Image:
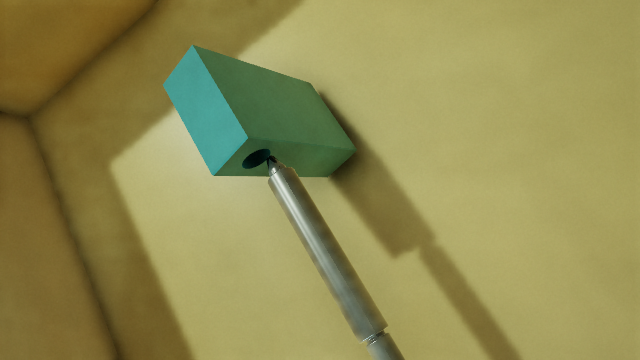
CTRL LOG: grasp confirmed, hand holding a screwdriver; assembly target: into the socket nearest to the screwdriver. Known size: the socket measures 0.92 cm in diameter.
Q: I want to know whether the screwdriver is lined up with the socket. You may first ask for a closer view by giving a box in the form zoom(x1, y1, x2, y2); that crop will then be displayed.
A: zoom(210, 110, 340, 240)
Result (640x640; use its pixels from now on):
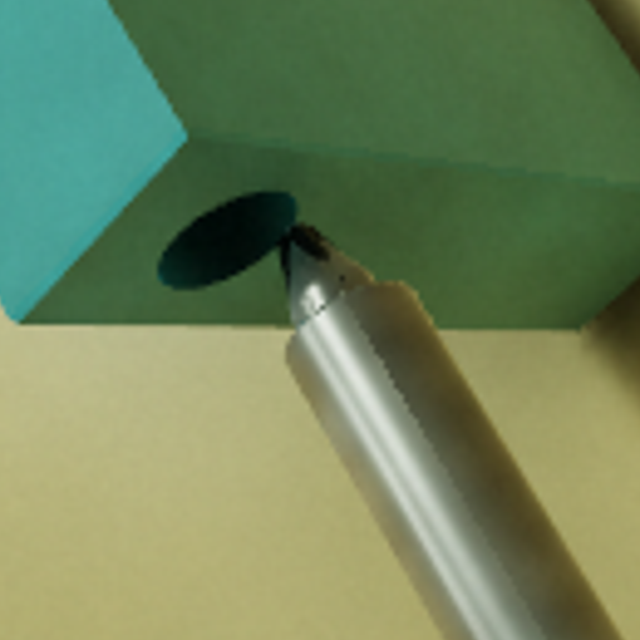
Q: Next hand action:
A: Shift the screwdriver 3.5 mm to the left and 2.2 mm further from the camera. Then slide it straight in.
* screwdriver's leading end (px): (290, 228)
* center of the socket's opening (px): (228, 241)
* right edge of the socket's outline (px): (296, 200)
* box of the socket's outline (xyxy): [157, 190, 298, 289]
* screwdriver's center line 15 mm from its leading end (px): (415, 438)
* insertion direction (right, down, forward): [-0.51, -0.79, 0.33]
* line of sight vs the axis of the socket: 64°
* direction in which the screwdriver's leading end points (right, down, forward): [-0.50, -0.79, 0.36]
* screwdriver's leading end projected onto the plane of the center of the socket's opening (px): (271, 196)
